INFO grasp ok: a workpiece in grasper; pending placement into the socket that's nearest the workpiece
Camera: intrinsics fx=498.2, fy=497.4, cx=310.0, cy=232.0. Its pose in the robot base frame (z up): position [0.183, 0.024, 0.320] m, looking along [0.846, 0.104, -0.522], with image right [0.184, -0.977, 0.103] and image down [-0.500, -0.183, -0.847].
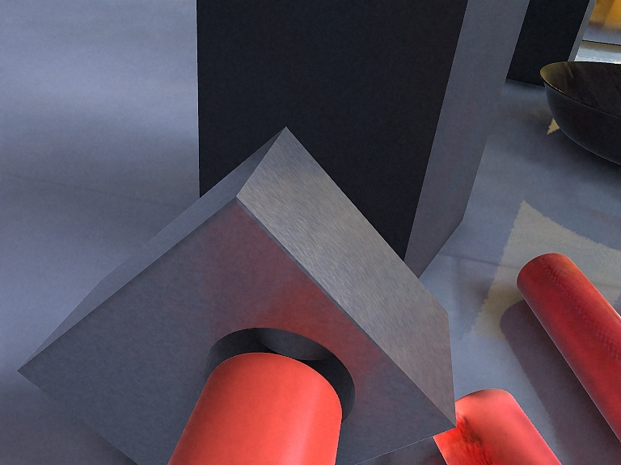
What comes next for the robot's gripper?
Move the workpiece 2.8 mm to the near side. Then slide it straight in.
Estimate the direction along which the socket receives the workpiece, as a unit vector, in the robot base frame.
[1.00, 0.00, 0.00]
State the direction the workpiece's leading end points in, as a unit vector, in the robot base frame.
[1.00, 0.00, -0.02]
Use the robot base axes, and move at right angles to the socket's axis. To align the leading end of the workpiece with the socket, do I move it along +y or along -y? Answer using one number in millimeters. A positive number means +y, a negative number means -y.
-0.2
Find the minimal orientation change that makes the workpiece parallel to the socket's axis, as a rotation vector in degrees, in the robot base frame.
[0, -1, 0]
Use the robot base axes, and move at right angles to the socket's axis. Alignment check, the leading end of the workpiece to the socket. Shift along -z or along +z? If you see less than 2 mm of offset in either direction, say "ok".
+z
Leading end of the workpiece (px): (273, 402)
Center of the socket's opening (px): (277, 386)
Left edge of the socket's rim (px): (204, 362)
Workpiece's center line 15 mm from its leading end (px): (259, 449)
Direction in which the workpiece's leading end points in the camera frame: [0.18, -0.48, 0.86]
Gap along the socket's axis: 3.3 mm
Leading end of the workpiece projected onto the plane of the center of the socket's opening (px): (276, 393)
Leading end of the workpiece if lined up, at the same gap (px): (274, 395)
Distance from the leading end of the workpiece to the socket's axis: 2.8 mm
